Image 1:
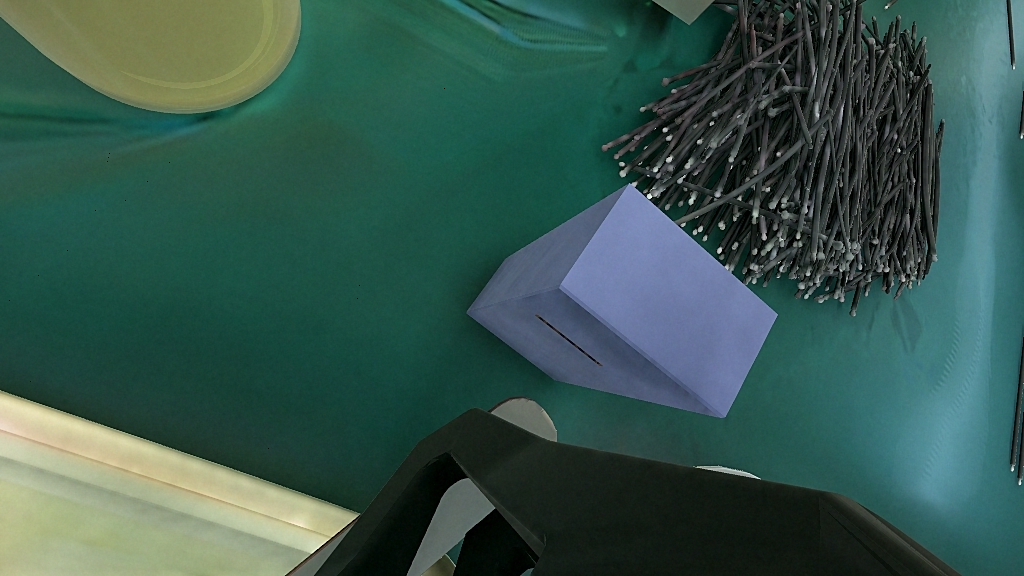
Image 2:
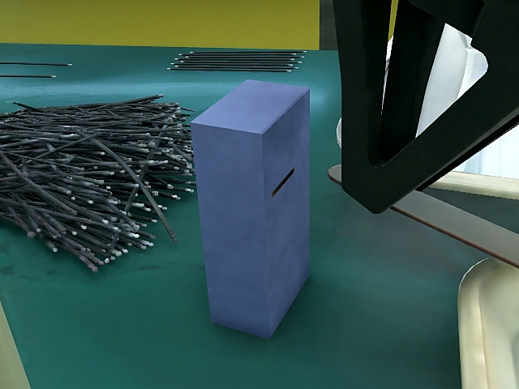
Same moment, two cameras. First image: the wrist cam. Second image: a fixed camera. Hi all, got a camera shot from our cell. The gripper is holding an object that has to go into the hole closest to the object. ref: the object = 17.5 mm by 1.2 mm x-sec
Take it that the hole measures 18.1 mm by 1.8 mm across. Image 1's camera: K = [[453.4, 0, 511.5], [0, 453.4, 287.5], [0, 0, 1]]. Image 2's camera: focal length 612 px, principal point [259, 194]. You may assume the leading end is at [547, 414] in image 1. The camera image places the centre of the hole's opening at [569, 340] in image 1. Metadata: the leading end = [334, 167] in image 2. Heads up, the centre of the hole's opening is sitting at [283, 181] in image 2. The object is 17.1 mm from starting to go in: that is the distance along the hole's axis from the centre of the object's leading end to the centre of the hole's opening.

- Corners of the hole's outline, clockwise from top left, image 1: [537, 317], [540, 317], [600, 363], [596, 363]
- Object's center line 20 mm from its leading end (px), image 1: [468, 480]
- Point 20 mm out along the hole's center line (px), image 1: [520, 415]
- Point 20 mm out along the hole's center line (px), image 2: [340, 192]
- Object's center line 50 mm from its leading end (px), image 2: [479, 233]
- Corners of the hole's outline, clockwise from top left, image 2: [293, 167], [293, 172], [272, 196], [272, 192]
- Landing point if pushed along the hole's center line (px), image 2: [285, 159]
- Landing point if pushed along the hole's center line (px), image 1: [590, 345]

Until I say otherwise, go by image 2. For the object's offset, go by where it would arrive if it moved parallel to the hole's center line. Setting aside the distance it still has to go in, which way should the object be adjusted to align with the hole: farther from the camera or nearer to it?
Farther

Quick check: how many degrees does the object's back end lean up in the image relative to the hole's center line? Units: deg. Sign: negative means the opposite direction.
-13

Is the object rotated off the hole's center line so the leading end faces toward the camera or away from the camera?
Away

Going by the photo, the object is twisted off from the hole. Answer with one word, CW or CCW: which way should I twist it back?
CCW

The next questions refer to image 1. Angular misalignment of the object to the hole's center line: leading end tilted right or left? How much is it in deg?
Right, 17 degrees

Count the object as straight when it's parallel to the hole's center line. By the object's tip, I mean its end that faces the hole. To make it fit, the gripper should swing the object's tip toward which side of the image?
Left

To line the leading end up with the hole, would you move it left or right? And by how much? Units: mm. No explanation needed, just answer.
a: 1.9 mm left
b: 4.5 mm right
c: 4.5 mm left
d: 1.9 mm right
c
